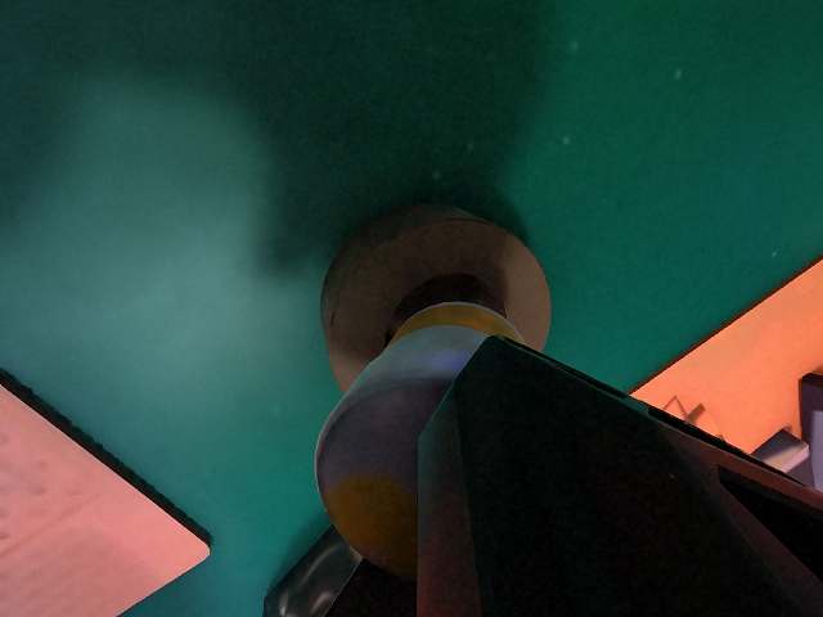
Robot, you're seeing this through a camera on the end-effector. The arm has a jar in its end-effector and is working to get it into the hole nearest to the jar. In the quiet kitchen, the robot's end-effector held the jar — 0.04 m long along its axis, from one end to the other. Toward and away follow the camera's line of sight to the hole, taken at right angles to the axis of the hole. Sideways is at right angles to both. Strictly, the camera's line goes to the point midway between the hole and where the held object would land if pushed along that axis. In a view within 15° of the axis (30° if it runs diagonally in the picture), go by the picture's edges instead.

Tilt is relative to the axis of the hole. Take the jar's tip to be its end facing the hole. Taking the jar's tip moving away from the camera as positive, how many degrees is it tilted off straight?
21°
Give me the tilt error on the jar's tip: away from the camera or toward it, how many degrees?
Away from the camera, 21°
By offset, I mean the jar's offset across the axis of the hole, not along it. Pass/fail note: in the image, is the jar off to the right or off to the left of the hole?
Off to the left
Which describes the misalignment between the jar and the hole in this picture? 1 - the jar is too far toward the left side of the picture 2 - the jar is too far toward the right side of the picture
1
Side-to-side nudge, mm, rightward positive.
2.8 mm
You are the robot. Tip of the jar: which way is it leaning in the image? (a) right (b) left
a
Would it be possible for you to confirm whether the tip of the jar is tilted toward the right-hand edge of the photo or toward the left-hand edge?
It is tilted toward the right-hand edge.
